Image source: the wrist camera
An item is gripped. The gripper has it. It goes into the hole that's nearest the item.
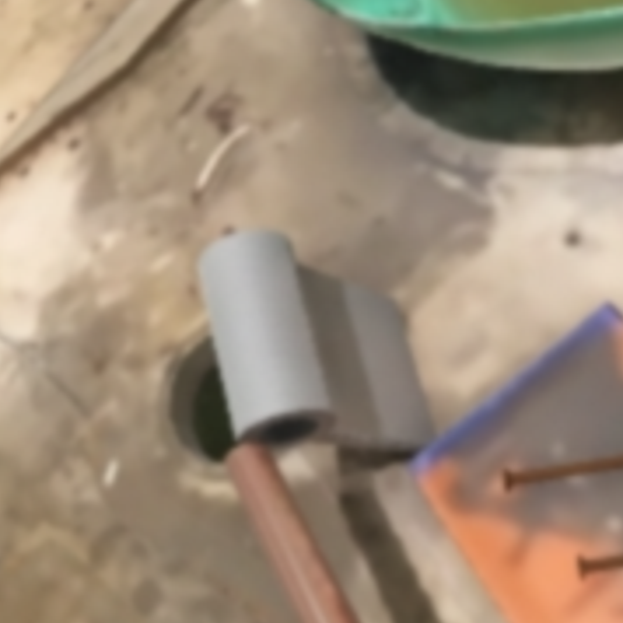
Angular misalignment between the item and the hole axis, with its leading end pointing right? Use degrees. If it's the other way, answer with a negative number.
-13
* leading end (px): (243, 451)
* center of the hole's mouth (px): (287, 431)
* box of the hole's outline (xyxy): [257, 418, 318, 443]
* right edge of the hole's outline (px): (318, 424)
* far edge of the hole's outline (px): (289, 441)
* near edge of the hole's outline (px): (286, 420)
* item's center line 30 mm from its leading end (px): (307, 579)
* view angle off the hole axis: 70°
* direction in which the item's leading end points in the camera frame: [-0.44, -0.84, 0.33]
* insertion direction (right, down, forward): [-0.22, -0.91, 0.34]
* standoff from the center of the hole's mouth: 2 mm
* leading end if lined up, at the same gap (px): (290, 440)
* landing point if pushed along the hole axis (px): (241, 442)
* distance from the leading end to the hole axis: 10 mm
